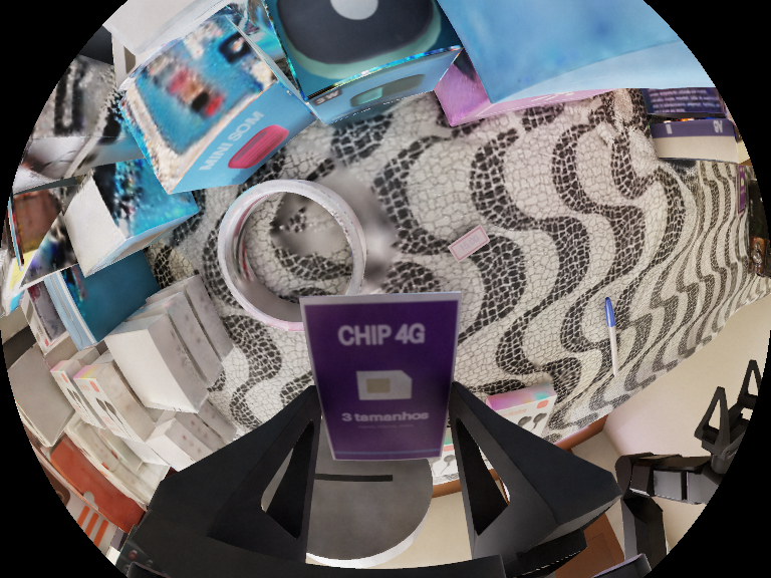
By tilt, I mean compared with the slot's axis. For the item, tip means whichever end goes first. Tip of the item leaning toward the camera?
Yes
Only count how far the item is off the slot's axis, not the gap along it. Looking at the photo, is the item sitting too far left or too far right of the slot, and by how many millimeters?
Too far right, 26 mm
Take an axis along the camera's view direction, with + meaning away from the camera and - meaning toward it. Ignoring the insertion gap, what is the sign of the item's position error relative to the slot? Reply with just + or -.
-
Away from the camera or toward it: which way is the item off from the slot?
toward
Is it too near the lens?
Yes
